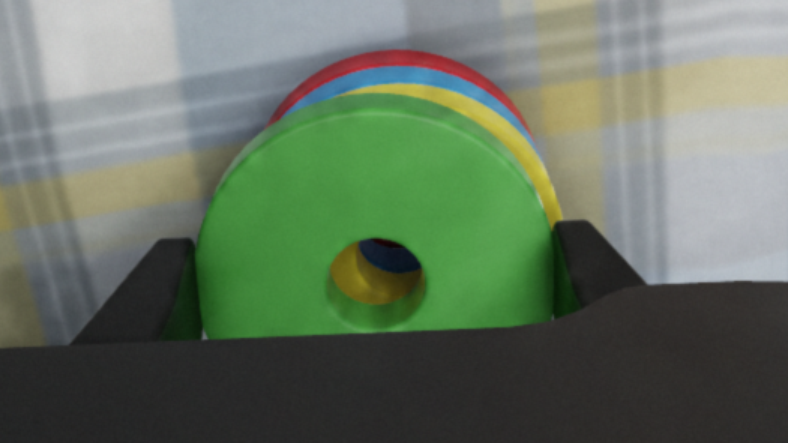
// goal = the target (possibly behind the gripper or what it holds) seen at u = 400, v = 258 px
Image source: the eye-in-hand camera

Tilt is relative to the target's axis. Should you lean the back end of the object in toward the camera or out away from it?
away
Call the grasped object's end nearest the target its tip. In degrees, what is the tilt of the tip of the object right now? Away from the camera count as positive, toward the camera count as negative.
+3.0°
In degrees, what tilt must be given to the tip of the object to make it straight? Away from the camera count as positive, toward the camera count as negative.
-3.0°
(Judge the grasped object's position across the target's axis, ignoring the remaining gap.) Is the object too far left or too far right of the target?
left
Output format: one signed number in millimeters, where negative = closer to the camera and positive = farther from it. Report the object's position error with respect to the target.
-3.1
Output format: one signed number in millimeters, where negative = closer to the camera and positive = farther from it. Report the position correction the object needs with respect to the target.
3.1
